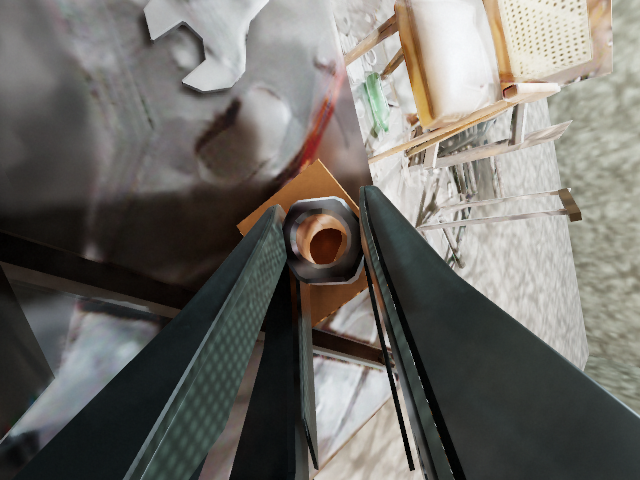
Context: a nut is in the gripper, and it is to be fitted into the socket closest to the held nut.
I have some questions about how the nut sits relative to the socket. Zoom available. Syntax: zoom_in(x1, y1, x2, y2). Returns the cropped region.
zoom_in(200, 120, 440, 360)
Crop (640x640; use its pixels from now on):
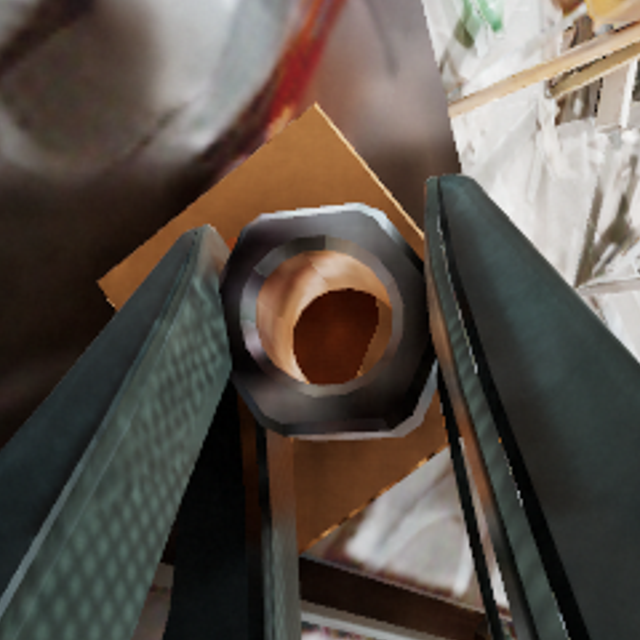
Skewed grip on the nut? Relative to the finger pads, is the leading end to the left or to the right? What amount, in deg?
Left, 0.2°
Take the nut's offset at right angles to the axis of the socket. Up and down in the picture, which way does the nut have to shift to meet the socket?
Up
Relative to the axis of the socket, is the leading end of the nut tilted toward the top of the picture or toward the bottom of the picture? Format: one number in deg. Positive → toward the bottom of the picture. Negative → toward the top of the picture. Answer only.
7.2
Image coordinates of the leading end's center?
(349, 344)
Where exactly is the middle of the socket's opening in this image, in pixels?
(280, 319)
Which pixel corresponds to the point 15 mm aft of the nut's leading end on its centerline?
(321, 314)
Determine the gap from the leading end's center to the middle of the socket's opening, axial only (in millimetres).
7 mm
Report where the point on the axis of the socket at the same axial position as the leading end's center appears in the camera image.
(264, 313)
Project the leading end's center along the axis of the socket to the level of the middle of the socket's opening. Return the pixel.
(358, 348)
